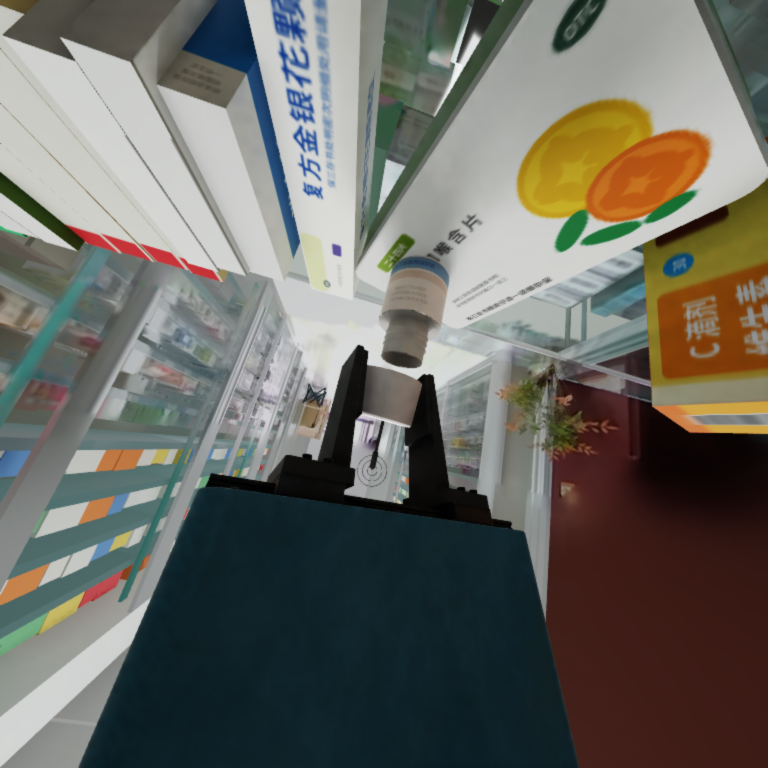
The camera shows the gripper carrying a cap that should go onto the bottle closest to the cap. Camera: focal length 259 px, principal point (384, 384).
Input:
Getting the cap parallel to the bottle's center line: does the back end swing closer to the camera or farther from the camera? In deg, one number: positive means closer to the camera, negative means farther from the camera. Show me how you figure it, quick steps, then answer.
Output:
If it were straight, the cap would be seen about 72° from end-on
It's seen about 79° from end-on
Its back end leans 79 - 72 = 7° farther from the camera, so its leading end points closer to the camera
=> 7
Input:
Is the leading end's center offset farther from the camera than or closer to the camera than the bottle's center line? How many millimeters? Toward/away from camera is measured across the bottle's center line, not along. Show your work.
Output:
Leading end at (389, 376), bottle at (401, 360)
Gap along the axis ≈ 12.0 mm
Pushed straight on, it lands at (394, 358)
Its miss has a component of 0.2 px closer to the camera
Scale that way ≈ 0.59 px/mm
Offset = 0.2 / 0.59 = 0.3 mm
=> closer, 0.3 mm
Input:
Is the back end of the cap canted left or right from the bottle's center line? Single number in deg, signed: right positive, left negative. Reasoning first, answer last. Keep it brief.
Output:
Leading end at (389, 376)
20 mm back along its center line: (380, 407)
If it were straight, that would be at (382, 407)
The difference has a component of 1.8 px left
At about 1.68 px/mm, that's 1.8 / 1.68 = 1.1 mm
Its back end leans asin(1.1 / 20) = 3° that way, so its leading end points right
=> -3
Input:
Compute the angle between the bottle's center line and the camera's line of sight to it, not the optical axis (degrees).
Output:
68 degrees
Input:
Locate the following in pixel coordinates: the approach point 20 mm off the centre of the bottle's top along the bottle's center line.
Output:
(394, 390)
